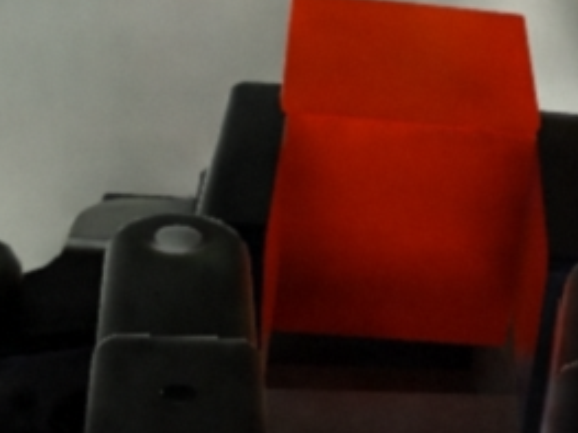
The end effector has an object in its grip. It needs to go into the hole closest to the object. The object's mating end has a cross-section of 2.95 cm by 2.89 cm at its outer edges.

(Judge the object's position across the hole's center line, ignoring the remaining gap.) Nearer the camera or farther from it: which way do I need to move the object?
Nearer the camera.
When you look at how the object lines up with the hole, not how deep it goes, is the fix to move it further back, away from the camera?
No
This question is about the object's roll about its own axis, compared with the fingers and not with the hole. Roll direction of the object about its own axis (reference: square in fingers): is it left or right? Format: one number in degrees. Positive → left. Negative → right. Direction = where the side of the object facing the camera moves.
-2
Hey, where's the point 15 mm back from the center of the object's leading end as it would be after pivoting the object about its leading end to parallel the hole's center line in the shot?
x=396, y=150
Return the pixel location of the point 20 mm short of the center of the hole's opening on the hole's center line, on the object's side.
x=393, y=187
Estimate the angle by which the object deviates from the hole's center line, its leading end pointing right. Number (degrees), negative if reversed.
-2
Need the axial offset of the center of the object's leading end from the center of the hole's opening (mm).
9
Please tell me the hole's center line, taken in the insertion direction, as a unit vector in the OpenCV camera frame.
[-0.13, 0.97, 0.23]
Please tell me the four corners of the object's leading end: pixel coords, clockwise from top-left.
x=274, y=189, x=491, y=208, x=505, y=349, x=259, y=331
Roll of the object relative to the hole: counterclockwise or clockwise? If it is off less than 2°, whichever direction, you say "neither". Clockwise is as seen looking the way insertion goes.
clockwise
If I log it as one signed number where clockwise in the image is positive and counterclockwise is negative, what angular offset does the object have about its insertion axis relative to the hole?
4°
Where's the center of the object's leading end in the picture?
x=384, y=265
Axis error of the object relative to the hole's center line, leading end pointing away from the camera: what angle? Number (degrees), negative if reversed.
17
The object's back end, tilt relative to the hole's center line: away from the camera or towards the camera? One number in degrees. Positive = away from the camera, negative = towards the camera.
-17
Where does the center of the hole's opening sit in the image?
x=377, y=340
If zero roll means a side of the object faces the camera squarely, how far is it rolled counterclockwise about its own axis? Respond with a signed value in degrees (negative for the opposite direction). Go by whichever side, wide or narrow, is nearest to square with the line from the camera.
5
